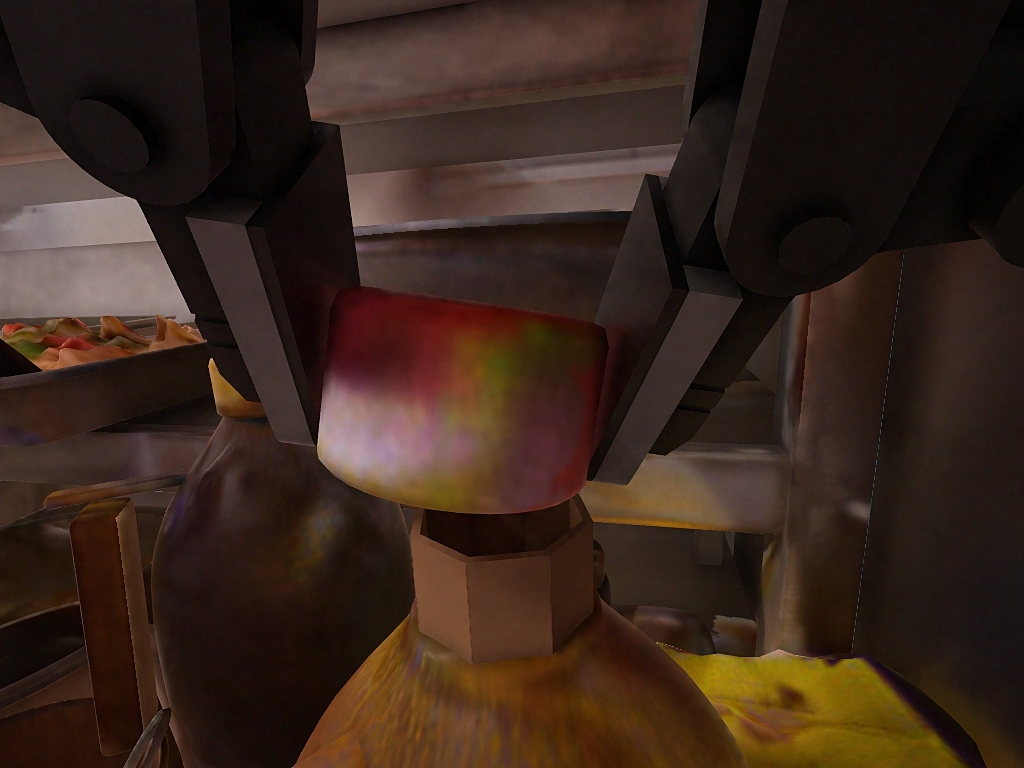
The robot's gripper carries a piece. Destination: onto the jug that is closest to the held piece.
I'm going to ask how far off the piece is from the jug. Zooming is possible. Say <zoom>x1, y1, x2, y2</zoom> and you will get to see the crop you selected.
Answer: <zoom>70, 188, 650, 768</zoom>
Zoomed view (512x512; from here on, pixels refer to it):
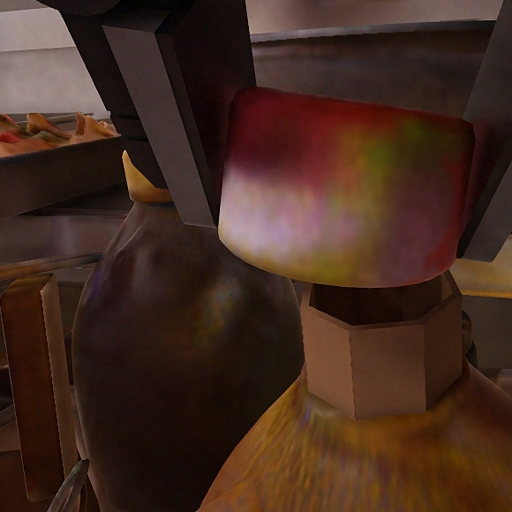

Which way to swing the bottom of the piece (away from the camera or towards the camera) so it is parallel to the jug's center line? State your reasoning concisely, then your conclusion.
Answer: If it were straight, the piece would be seen about 68° from end-on
It's seen about 72° from end-on
Its tail end leans 72 - 68 = 4° away from the camera, so its bottom points towards the camera
So: Away

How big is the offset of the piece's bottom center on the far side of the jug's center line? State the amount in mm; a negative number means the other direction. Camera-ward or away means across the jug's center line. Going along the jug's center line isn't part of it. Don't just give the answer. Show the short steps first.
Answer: Bottom at (339, 243), jug at (379, 284)
Gap along the axis ≈ 12.9 mm
Pushed straight on, it lands at (345, 317)
Its miss has a component of 29.9 px towards the camera
Scale that way ≈ 2.9 px/mm
Offset = 29.9 / 2.9 = 10.3 mm
So: -10.3

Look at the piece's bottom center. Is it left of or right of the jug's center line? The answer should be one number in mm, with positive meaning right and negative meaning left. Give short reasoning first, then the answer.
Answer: Bottom at (339, 243), jug at (379, 284)
Gap along the axis ≈ 12.9 mm
Pushed straight on, it lands at (345, 317)
Its miss has a component of 36.4 px left
Scale that way ≈ 5.75 px/mm
Offset = 36.4 / 5.75 = 6.3 mm
So: -6.3

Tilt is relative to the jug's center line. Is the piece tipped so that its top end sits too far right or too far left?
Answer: right

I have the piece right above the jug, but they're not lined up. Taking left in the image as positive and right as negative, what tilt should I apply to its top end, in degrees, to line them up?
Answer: 12°
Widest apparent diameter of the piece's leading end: 238 px
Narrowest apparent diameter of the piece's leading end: 75 px
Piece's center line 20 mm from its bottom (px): (358, 116)
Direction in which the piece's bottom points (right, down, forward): [-0.15, 0.98, 0.13]
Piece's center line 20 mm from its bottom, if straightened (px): (329, 115)
